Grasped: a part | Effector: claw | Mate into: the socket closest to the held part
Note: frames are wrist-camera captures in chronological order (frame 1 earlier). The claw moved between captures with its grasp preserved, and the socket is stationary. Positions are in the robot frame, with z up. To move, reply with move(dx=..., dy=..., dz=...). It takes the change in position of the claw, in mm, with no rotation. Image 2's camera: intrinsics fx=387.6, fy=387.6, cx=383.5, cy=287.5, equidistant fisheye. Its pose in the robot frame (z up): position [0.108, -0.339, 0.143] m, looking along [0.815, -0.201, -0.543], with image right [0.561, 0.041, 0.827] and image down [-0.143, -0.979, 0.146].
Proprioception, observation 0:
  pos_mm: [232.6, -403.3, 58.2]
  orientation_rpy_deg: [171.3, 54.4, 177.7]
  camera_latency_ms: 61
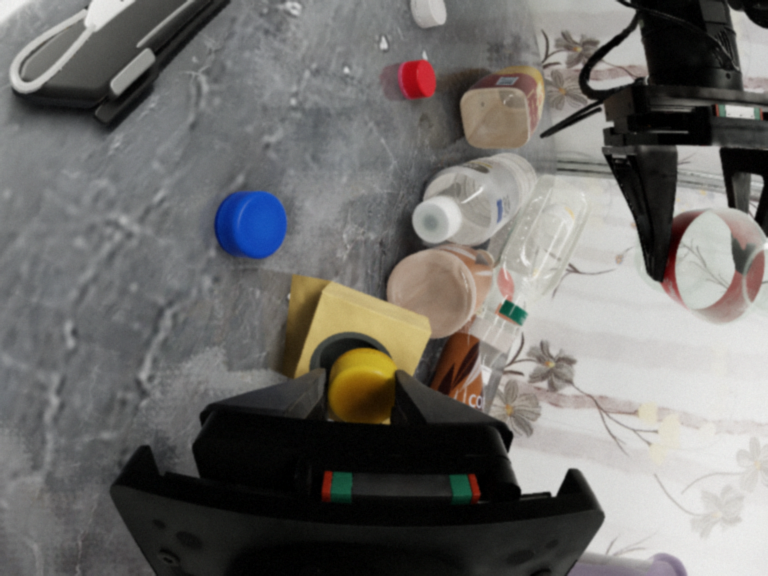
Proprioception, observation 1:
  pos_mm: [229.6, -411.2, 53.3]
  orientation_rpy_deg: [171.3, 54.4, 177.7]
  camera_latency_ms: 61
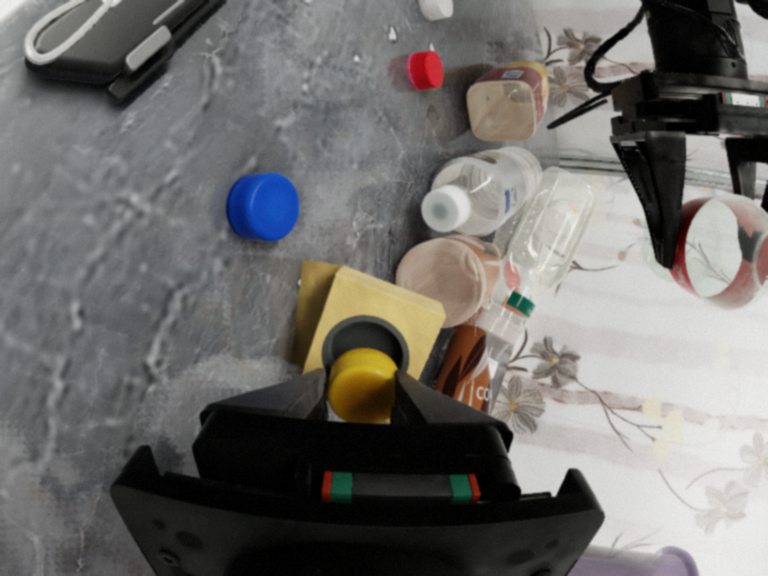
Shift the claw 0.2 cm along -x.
move(dx=-2.0, dy=0.0, dz=0.0)

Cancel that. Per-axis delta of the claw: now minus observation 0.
[-3.0, -7.9, -4.9]
